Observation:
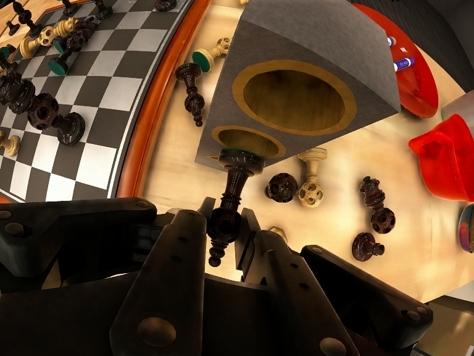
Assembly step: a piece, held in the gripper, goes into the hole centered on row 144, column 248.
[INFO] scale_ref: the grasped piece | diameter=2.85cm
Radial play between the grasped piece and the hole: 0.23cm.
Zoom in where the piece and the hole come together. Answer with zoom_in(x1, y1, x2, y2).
zoom_in(120, 110, 330, 320)
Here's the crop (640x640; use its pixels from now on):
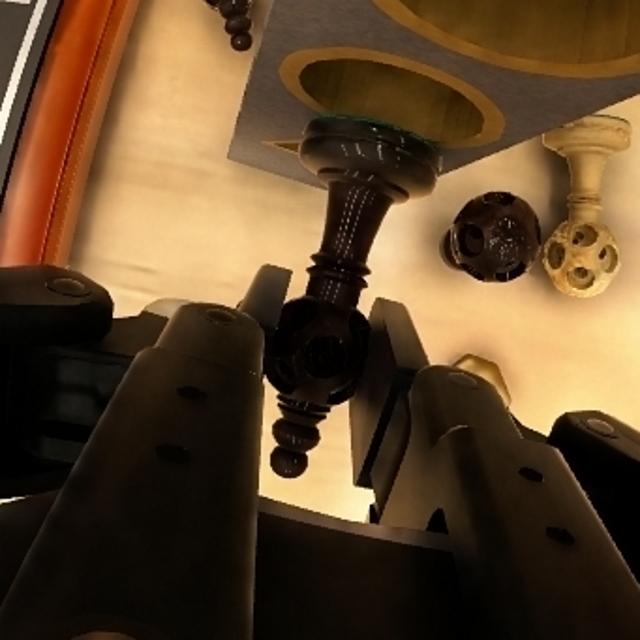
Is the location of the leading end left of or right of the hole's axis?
Left
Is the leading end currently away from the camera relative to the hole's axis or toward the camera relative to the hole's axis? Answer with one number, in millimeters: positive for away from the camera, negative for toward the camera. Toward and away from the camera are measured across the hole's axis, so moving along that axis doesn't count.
17.2
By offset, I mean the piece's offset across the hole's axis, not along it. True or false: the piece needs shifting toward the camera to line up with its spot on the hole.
True
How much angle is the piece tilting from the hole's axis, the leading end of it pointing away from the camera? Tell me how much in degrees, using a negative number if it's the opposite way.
-1
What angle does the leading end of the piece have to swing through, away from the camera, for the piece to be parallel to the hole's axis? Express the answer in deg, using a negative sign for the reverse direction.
1
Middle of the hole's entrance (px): (390, 104)
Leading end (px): (376, 140)
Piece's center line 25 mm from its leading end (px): (341, 263)
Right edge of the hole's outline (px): (483, 130)
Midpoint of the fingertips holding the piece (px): (319, 335)
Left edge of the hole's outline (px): (297, 79)
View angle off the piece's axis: 75°
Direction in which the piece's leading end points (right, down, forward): [0.27, -0.95, 0.16]
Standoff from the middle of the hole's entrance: 2.0 mm
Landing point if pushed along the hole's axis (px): (378, 131)
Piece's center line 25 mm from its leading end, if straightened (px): (342, 263)
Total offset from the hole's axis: 17.3 mm
